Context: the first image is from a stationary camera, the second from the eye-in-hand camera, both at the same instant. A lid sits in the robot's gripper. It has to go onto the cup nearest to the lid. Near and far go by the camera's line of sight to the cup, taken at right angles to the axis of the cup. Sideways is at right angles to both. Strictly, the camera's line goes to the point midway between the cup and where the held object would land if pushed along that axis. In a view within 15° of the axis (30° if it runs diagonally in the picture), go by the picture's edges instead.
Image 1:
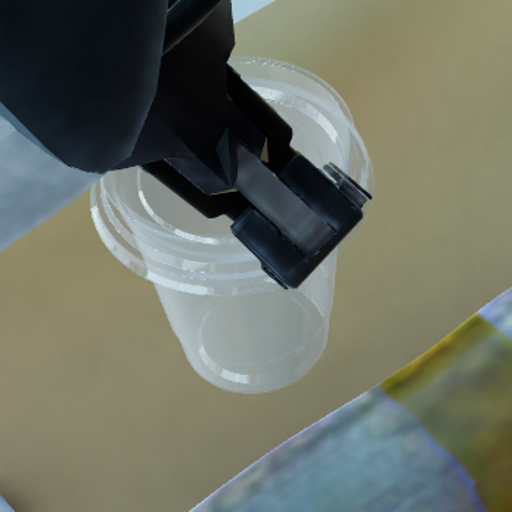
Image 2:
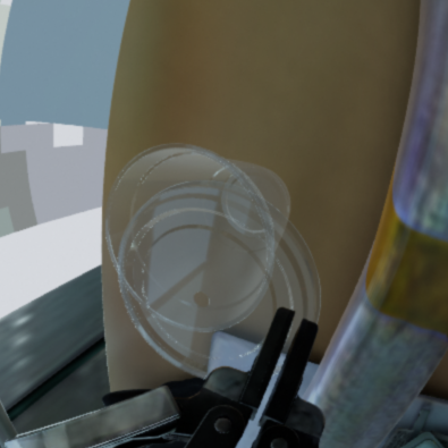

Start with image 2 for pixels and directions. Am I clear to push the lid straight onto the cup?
No. Shift the lid 25.4 mm toward the top of the picture and 3.8 mm further from the camera. Then push it straight on.

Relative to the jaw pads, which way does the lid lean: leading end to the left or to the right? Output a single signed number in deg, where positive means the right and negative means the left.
0
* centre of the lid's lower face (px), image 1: (231, 185)
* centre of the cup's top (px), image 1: (225, 142)
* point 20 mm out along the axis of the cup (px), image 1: (219, 101)
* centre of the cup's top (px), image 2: (176, 245)
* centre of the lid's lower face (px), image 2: (209, 291)
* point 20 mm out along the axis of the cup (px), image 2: (149, 260)
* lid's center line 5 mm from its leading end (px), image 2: (204, 296)
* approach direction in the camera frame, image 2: [0.39, -0.33, 0.86]
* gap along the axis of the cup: 5.1 mm
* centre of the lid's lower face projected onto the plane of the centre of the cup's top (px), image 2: (214, 287)
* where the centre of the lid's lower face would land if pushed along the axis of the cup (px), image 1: (233, 195)
